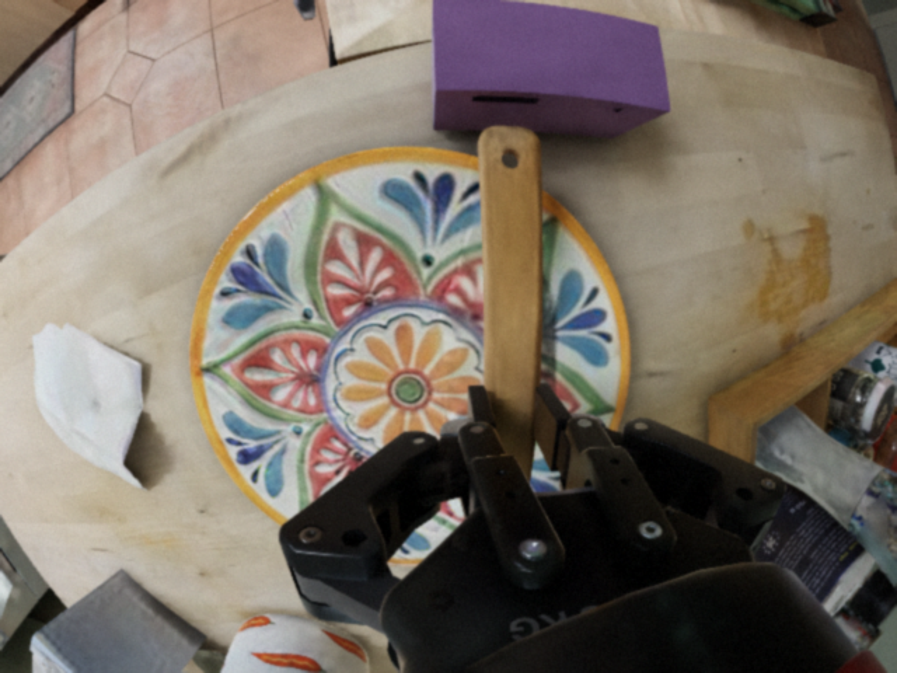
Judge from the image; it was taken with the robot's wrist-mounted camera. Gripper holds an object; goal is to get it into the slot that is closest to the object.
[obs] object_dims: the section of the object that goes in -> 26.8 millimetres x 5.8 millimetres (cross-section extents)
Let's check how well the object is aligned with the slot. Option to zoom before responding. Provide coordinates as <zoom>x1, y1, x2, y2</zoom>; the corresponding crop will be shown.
<zoom>310, 0, 670, 360</zoom>
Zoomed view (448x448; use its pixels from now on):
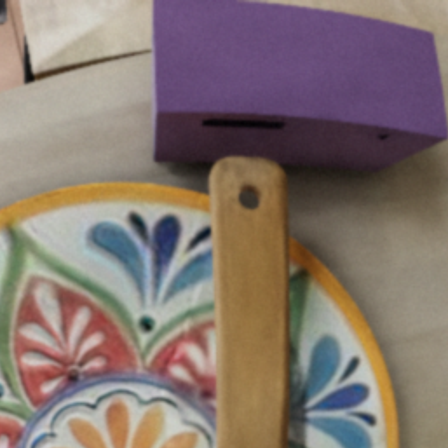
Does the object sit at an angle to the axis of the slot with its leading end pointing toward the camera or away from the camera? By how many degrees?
away, 8°
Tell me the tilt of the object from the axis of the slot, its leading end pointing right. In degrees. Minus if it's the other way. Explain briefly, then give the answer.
Leading end at [247, 160]
50 mm back along its center line: [250, 299]
If it were straight, that would be at [252, 300]
The difference has a component of 1.7 px left
At about 2.96 px/mm, that's 1.7 / 2.96 = 0.6 mm
Its rear end leans asin(0.6 / 50) = 1° that way, so its leading end points right
=> +1
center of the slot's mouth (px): [243, 123]
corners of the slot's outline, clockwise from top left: [203, 118], [287, 122], [281, 129], [201, 126]
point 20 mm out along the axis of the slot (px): [246, 177]
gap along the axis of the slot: 13.0 mm
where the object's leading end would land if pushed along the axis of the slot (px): [245, 126]
